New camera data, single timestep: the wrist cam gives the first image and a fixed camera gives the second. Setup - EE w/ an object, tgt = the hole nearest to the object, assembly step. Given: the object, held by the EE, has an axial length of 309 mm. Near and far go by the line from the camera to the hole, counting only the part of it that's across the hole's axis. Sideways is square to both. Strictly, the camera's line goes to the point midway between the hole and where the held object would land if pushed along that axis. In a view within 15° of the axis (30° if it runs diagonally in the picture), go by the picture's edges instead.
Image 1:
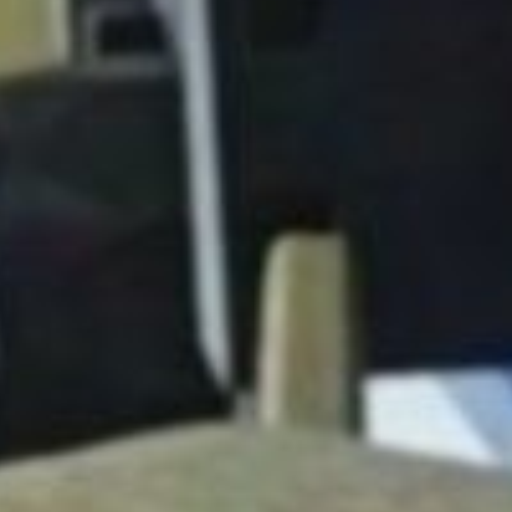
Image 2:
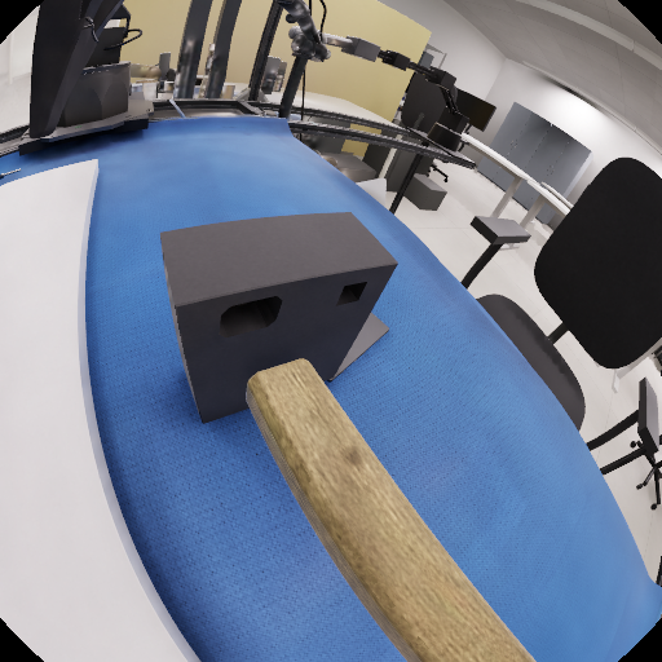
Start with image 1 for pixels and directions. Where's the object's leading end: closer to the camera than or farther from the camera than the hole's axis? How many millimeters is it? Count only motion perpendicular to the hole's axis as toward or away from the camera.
farther, 1 mm
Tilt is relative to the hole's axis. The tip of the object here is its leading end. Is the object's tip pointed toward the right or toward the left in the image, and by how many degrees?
Toward the right, 7.2°
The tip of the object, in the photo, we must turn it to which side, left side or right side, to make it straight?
left
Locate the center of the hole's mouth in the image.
[297, 253]
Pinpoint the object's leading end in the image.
[318, 291]
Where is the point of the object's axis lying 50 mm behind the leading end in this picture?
[318, 391]
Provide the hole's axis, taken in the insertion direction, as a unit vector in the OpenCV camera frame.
[-0.12, -0.46, 0.88]
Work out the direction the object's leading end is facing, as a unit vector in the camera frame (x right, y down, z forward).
[0.02, -0.48, 0.88]
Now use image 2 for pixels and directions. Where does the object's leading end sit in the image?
[276, 378]
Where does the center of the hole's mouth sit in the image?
[250, 317]
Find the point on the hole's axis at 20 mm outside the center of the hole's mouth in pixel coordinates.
[279, 377]
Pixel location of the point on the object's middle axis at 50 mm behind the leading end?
[393, 562]
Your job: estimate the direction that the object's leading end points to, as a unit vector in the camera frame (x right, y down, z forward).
[-0.51, -0.67, 0.54]
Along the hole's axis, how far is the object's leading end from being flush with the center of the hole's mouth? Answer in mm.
20 mm
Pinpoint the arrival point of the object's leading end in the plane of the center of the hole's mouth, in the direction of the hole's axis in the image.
[247, 318]
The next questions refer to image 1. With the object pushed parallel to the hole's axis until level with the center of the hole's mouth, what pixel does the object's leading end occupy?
[298, 259]
